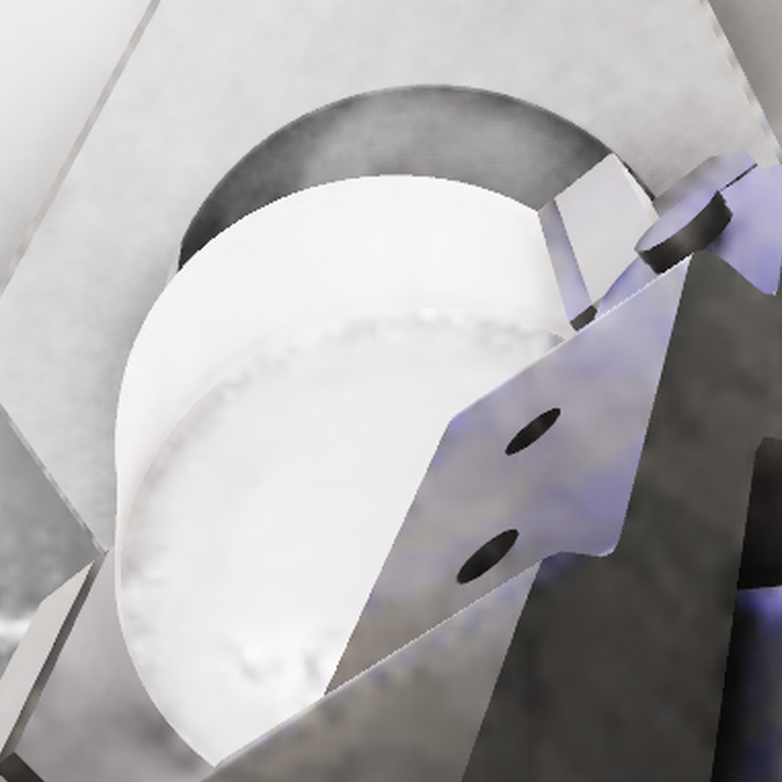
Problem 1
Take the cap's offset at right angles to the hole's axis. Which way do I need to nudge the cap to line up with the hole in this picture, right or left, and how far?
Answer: Right, 3 mm

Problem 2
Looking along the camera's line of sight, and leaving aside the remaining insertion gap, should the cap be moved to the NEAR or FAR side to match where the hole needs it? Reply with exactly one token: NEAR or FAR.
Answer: NEAR

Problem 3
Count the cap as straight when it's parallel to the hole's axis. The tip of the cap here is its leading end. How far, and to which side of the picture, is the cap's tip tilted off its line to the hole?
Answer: 4° to the left

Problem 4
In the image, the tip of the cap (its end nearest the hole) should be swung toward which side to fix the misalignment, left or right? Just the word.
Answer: right

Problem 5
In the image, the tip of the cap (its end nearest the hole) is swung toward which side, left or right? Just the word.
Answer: left

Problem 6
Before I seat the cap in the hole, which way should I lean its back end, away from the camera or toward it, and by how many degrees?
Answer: Toward the camera, by 5 degrees.

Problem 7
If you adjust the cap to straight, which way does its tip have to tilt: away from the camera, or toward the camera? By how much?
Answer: Away from the camera, 5 degrees
